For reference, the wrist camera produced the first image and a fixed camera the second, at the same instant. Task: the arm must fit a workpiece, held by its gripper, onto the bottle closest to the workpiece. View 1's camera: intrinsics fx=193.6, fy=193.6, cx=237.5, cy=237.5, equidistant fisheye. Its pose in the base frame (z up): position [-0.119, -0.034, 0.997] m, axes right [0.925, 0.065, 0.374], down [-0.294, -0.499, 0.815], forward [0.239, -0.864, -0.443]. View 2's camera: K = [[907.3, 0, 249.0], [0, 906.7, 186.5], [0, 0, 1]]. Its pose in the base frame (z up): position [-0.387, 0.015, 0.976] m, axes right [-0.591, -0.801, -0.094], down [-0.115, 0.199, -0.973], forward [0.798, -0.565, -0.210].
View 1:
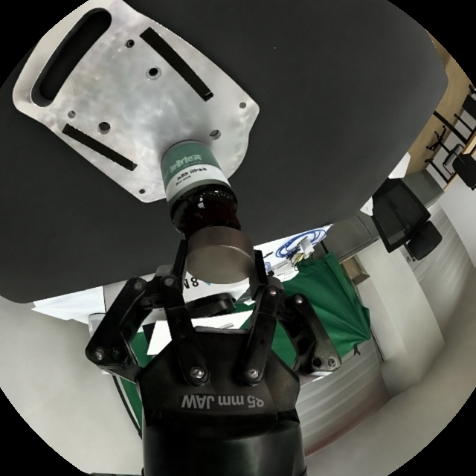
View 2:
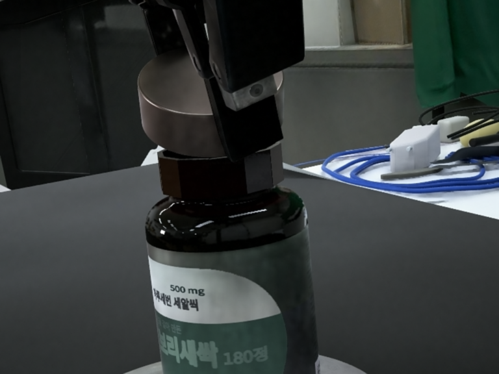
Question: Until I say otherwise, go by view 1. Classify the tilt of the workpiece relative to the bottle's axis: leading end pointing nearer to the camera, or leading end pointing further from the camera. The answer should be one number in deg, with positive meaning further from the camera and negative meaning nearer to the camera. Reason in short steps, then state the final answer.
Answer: Leading end at (220, 249)
10 mm back along its center line: (219, 259)
If it were straight, that would be at (224, 260)
The difference has a component of 1.2 px nearer to the camera
At about 0.48 px/mm, that's 1.2 / 0.48 = 2.5 mm
Its rear end leans asin(2.5 / 10) = 14° that way, so its leading end points further from the camera
So: 14
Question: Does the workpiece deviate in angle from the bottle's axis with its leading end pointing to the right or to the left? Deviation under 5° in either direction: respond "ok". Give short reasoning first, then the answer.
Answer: Leading end at (220, 249)
10 mm back along its center line: (219, 259)
If it were straight, that would be at (224, 260)
The difference has a component of 4.3 px to the left
At about 1.27 px/mm, that's 4.3 / 1.27 = 3.4 mm
Its rear end leans asin(3.4 / 10) = 20° that way, so its leading end points to the right
So: Right
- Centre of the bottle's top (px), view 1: (215, 238)
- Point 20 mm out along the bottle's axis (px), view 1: (223, 258)
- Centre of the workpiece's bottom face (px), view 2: (212, 117)
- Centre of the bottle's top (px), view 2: (218, 147)
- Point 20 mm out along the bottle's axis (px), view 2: (213, 95)
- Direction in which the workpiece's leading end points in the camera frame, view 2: [0.02, 0.80, 0.60]
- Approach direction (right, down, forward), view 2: [0.09, 0.97, 0.21]
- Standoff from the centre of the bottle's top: 11.9 mm
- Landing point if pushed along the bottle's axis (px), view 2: (216, 147)
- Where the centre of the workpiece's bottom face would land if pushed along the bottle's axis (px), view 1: (215, 237)
